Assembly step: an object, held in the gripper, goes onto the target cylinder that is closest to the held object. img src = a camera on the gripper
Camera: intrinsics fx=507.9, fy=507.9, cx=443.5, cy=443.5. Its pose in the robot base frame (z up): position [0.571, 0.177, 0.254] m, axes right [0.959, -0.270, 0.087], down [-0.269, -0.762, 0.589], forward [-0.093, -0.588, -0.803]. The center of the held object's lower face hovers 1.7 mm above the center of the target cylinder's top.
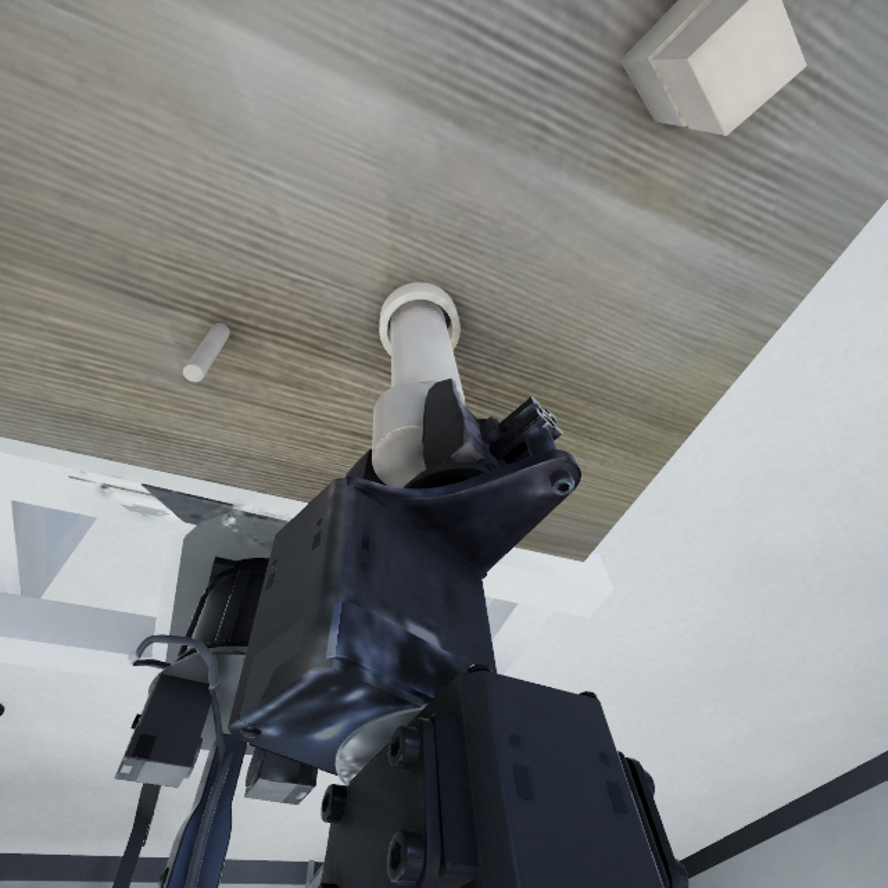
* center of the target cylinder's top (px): (429, 413)
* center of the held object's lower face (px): (411, 415)
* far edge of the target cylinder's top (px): (431, 443)
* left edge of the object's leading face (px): (373, 419)
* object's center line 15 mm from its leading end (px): (413, 437)
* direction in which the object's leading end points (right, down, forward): [-0.10, -0.58, 0.81]
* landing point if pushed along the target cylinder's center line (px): (411, 413)
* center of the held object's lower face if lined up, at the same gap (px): (429, 415)
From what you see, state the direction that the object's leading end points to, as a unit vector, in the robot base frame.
[-0.01, 0.00, -1.00]
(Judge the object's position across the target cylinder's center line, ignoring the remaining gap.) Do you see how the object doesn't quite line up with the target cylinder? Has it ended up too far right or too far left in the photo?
It's ended up too far left.
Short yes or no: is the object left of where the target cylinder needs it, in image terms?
Yes
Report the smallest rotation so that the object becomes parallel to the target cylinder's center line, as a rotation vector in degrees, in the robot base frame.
[0, -1, 0]
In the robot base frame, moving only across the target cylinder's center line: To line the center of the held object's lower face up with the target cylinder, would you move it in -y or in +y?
-y
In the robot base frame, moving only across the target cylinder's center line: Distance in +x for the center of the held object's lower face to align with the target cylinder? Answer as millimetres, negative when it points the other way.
6.5
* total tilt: 1°
